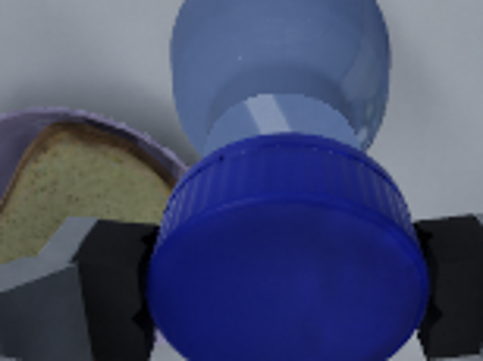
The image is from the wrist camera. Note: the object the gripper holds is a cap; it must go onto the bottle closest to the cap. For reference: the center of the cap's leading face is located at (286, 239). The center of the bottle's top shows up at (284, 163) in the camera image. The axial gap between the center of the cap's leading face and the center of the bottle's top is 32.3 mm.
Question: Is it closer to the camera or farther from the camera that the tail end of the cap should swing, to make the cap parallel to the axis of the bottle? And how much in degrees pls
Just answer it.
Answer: farther, 2°
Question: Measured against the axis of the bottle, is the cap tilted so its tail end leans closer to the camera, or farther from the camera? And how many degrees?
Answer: closer, 2°
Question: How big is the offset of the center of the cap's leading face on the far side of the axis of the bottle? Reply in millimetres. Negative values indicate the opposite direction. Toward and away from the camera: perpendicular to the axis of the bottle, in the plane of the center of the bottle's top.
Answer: -3.8
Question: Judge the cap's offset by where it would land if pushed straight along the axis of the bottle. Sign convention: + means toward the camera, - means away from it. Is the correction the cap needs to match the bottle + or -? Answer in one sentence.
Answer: The correction is -.
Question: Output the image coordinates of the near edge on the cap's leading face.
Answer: (282, 130)
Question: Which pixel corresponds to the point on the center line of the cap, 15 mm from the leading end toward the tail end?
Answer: (286, 297)
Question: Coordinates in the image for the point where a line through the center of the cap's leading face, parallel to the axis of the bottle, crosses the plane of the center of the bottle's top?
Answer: (283, 148)
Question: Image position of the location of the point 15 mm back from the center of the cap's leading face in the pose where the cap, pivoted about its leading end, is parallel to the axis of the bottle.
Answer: (288, 300)
